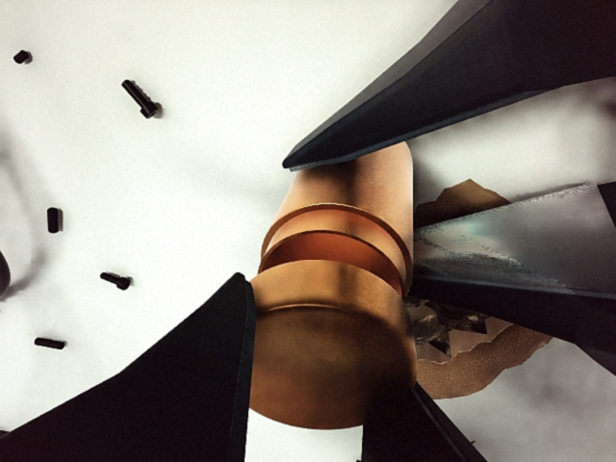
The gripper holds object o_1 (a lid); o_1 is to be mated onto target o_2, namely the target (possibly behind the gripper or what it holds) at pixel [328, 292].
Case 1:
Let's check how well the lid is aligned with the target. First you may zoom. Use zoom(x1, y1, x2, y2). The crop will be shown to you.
zoom(130, 132, 460, 462)
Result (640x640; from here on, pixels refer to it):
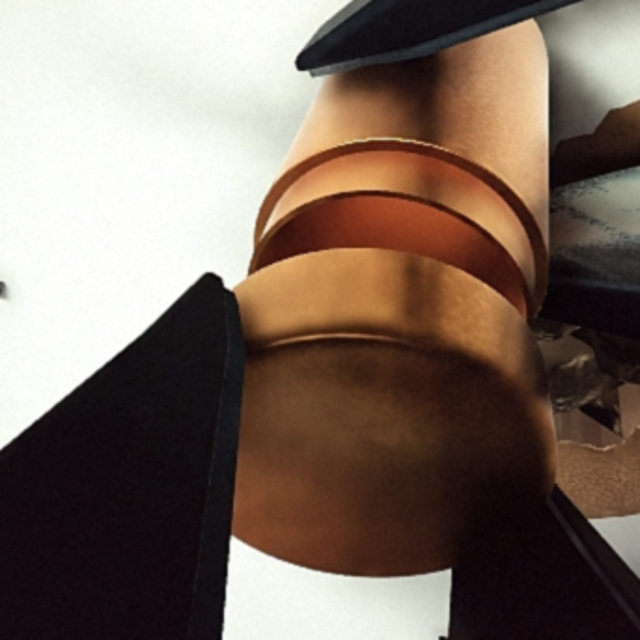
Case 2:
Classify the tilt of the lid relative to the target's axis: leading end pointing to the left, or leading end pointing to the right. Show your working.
Leading end at [367, 383]
10 mm back along its center line: [361, 470]
If it were straight, that would be at [347, 467]
The difference has a component of 14.3 px to the right
At about 11.68 px/mm, that's 14.3 / 11.68 = 1.2 mm
Its back end leans asin(1.2 / 10) = 7° that way, so its leading end points to the left
=> Left
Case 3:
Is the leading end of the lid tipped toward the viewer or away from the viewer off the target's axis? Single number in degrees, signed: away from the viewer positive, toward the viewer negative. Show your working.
If it were straight, the lid would be seen about 47° from end-on
It's seen about 48° from end-on
Its back end leans 48 - 47 = 1° away from the viewer, so its leading end points toward the viewer
=> -1
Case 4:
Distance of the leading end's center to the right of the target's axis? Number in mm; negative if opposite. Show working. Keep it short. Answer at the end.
Leading end at [367, 383], target at [385, 312]
Gap along the axis ≈ 10.0 mm
Pushed straight on, it lands at [383, 314]
Its miss has a component of 1.2 px to the left
Scale that way ≈ 9.54 px/mm
Offset = 1.2 / 9.54 = 0.1 mm
=> -0.1
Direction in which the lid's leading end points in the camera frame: [0.08, -0.57, 0.82]
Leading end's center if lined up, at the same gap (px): [369, 381]
